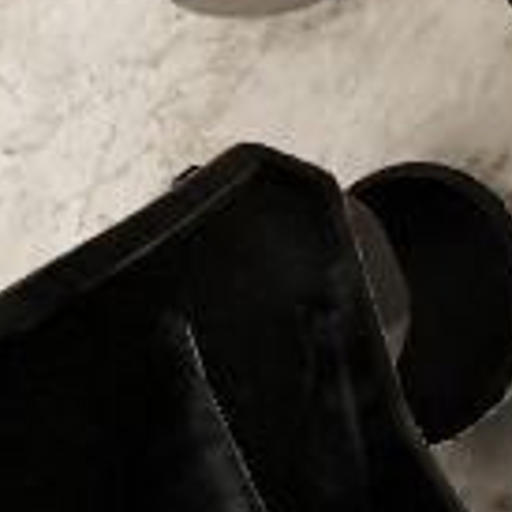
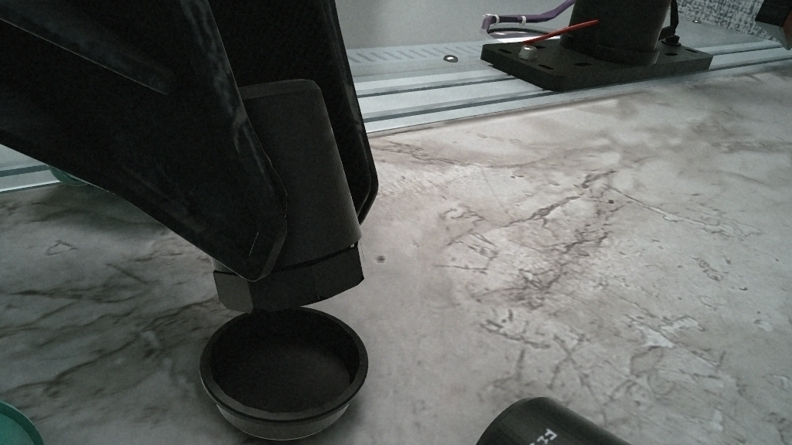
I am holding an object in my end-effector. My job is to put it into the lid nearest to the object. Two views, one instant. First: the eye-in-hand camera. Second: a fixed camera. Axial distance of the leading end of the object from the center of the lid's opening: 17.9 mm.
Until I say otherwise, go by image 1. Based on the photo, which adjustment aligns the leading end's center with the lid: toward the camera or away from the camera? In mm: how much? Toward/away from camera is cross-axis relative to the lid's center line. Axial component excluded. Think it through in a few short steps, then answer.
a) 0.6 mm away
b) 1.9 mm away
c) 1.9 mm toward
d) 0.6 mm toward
Image 1: leading end at [295, 290], lid at [397, 303]
Image 2: leading end at [297, 286], lid at [286, 355]
Let g be the gap along the axis, d the offset away from image 1's camera, and s the offset downward in image 1
s ≈ 1.1 mm
In image 1 it looks 11.8 mm out along the axis: 0.57 g + 0.82 d - 0.01 s = 11.8
In image 2 it looks 1.5 mm across the axis (right is positive): 0.96 d - 0.28 s = 1.5
Solving: g = 18.0 mm, d = 1.9 mm
Answer: c

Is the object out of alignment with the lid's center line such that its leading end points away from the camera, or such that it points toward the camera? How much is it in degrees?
9° away

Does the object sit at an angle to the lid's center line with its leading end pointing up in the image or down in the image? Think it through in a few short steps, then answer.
Leading end at [295, 290]
10 mm back along its center line: [246, 318]
If it were straight, that would be at [239, 278]
The difference has a component of 37.3 px down in the image
At about 9.02 px/mm, that's 37.3 / 9.02 = 4.1 mm
Its tail end leans asin(4.1 / 10) = 24° that way, so its leading end points up in the image
Answer: Up
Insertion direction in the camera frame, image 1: [0.71, 0.16, 0.69]
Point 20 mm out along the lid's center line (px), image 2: [290, 282]
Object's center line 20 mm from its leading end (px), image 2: [276, 192]
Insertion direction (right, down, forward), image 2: [-0.13, 0.86, 0.50]
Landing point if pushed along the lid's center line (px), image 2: [293, 350]
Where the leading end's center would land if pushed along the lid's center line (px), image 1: [383, 309]
